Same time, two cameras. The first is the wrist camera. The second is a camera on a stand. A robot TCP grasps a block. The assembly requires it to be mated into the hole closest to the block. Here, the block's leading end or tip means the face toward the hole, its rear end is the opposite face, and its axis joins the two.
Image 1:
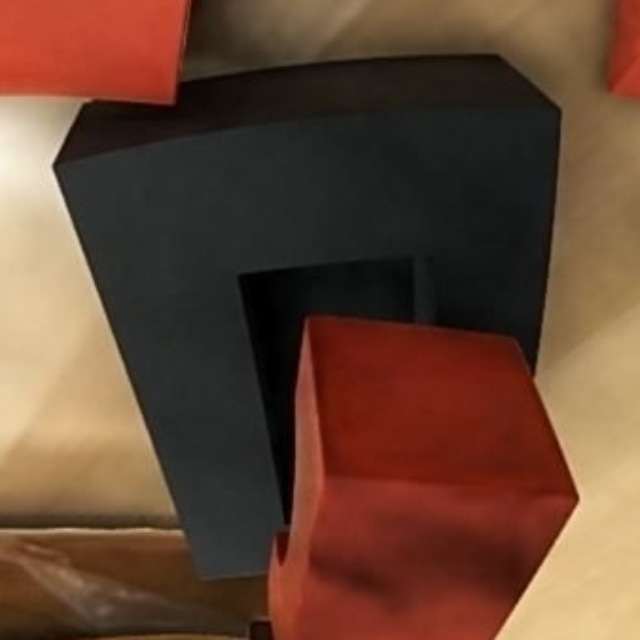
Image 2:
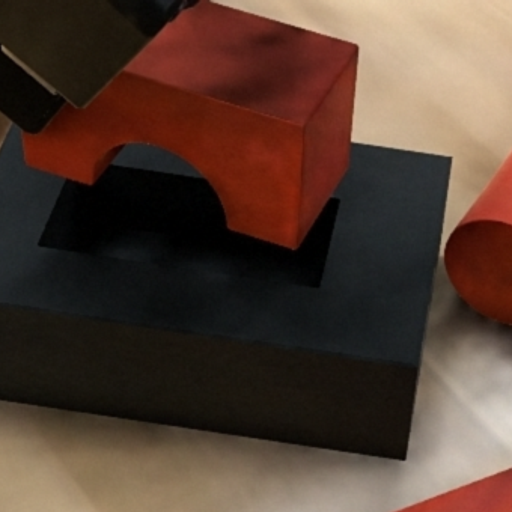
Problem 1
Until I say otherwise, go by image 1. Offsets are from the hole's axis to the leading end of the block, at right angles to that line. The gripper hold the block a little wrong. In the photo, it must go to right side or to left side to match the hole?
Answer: Left side
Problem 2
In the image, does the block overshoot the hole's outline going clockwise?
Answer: Yes.
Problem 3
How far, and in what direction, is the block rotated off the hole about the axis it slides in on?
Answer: 12 degrees clockwise
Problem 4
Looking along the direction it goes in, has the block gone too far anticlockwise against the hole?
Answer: No
